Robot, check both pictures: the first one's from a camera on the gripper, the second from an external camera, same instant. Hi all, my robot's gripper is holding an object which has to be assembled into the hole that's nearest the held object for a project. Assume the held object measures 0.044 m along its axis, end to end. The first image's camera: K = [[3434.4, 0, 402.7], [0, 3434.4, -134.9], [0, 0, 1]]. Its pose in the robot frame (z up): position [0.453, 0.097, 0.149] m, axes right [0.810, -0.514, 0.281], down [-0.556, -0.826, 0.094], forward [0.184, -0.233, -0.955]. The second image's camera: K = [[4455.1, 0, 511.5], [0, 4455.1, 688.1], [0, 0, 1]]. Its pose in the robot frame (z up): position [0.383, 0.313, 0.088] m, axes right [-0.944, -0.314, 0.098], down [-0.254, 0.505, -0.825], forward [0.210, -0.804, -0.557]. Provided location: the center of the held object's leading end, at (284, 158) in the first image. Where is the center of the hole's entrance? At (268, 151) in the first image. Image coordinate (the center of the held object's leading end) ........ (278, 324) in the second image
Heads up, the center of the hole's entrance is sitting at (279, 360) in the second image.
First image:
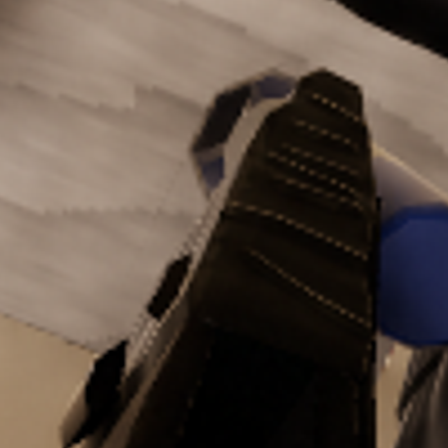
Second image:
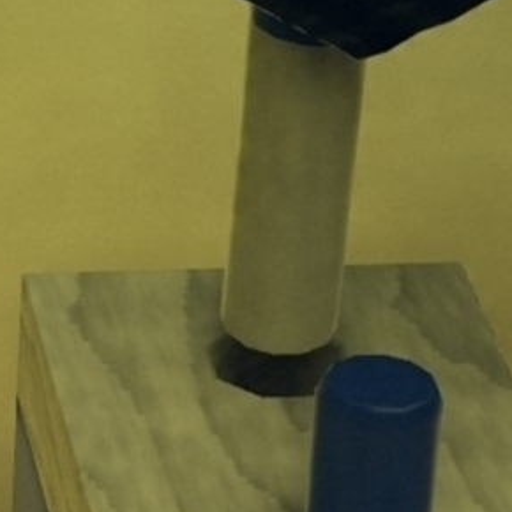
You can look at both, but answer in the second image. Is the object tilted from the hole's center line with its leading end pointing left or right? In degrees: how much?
Left, 1°
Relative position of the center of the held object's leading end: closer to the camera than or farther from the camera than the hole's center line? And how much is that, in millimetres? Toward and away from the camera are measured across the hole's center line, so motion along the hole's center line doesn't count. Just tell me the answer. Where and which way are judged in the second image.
Farther, 0.3 mm
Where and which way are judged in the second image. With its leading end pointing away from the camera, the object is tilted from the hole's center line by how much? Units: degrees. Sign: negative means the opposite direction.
3
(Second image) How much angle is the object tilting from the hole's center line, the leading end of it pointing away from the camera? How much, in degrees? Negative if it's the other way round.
3
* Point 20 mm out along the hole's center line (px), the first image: (343, 204)
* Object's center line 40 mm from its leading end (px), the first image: (416, 266)
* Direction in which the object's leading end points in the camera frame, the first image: [-0.23, -0.08, 0.97]
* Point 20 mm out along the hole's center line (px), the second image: (297, 129)
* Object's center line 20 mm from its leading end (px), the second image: (301, 99)
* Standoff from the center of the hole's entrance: 2.9 mm
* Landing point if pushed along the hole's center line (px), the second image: (275, 357)
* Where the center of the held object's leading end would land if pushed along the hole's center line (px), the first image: (274, 151)
